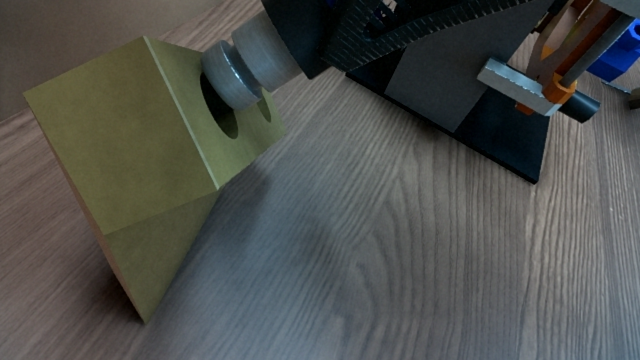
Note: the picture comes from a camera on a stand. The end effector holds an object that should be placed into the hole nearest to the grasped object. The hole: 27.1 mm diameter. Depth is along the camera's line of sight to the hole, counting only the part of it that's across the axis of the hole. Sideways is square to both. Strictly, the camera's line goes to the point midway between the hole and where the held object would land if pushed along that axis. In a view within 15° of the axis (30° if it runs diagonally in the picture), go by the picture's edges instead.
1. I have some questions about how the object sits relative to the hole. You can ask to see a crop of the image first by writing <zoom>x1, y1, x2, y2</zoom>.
<zoom>140, 0, 400, 260</zoom>
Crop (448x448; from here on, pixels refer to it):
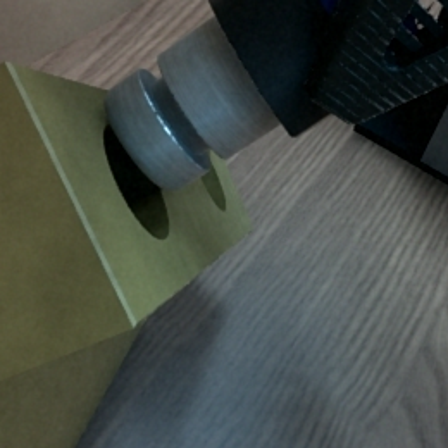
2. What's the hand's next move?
Swing the object's tail end 9° toward the bottom of the picture, pivoting on its leading end. Move the object 7.3 mm toward the bottom of the picture and 6.2 mm nearer to the camera. Then slide it straight in.
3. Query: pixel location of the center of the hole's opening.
(138, 182)
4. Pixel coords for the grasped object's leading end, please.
(140, 144)
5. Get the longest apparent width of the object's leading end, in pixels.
121
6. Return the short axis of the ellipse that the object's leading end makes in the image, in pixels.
30
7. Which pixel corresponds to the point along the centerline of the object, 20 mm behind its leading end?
(213, 95)
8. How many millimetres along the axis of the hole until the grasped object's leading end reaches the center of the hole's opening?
2.4 mm
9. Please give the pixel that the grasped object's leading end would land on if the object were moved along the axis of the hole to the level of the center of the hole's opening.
(131, 148)
